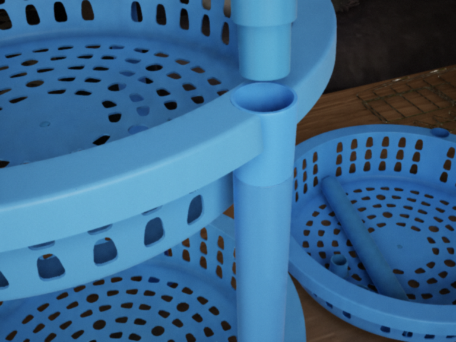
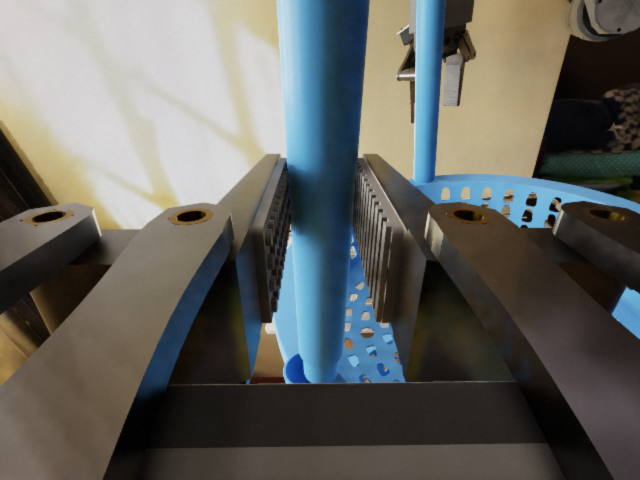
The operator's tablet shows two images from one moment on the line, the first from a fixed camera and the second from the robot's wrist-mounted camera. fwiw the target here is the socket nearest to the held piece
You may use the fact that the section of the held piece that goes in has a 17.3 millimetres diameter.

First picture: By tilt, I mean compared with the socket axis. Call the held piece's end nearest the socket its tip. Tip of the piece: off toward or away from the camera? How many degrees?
Toward, 8°
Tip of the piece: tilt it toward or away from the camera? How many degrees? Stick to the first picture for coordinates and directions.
Away, 8°
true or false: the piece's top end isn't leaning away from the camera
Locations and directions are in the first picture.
false
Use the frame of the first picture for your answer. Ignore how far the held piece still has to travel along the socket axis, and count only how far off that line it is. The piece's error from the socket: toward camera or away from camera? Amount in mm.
Away from camera, 10.4 mm.
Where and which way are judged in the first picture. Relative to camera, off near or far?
Far
